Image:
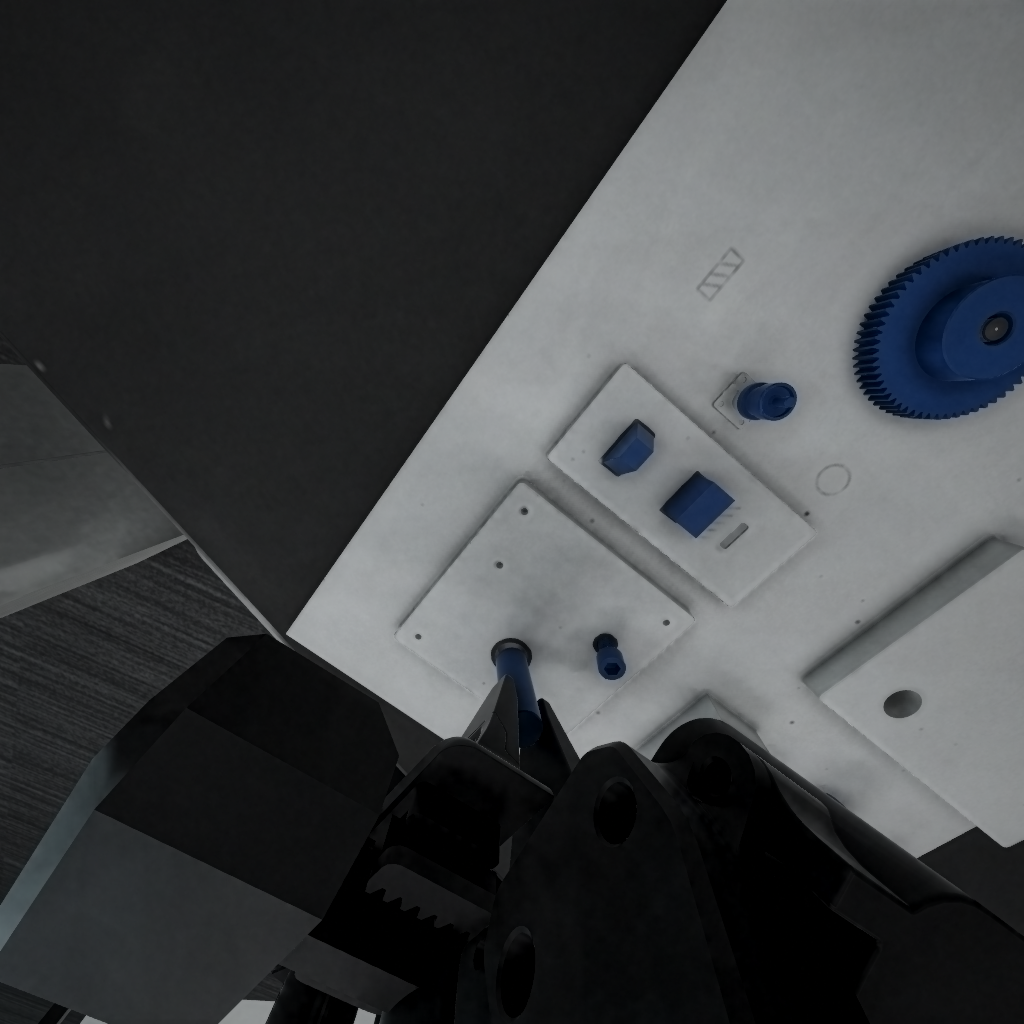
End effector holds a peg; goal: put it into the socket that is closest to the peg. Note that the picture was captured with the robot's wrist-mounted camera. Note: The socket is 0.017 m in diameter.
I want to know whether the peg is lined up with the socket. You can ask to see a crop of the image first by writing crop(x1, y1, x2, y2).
crop(390, 620, 570, 800)
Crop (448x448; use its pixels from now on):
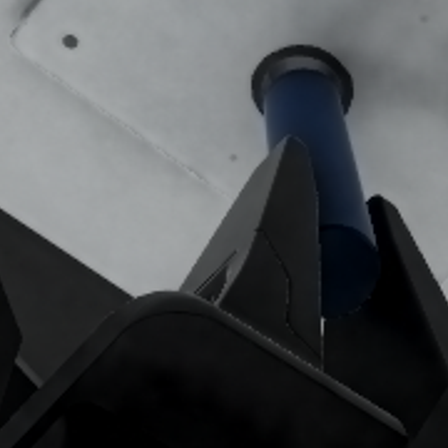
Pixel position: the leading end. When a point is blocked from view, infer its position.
(301, 103)
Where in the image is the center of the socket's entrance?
(302, 90)
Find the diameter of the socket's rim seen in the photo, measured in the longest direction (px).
81 px
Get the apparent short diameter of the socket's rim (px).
67 px
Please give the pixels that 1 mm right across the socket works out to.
4.7
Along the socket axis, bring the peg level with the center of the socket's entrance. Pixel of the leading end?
(303, 90)
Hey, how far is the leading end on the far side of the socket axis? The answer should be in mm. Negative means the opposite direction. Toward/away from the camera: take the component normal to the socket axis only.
0.0
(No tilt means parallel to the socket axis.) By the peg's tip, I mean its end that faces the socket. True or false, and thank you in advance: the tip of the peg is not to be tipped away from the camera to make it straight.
True
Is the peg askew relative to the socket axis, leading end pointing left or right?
left
